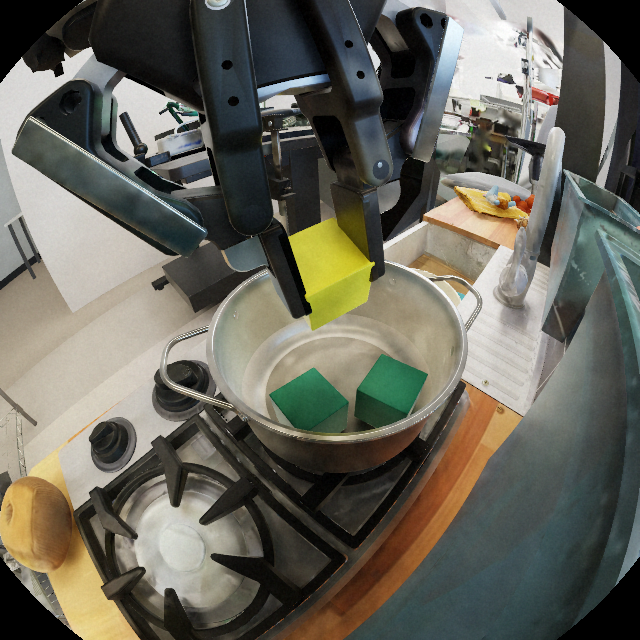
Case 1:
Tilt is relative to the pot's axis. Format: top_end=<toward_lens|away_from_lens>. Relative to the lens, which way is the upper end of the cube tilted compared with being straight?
top_end=toward_lens

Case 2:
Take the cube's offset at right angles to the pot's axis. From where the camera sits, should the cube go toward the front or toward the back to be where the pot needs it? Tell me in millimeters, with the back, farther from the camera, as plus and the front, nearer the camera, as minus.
-3 mm

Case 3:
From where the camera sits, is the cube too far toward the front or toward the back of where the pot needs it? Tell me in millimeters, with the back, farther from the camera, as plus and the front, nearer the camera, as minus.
+3 mm

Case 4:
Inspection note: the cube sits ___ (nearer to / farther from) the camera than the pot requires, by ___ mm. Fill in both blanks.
Farther from, 3 mm

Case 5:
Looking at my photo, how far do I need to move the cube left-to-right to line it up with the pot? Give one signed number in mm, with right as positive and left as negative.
+6 mm
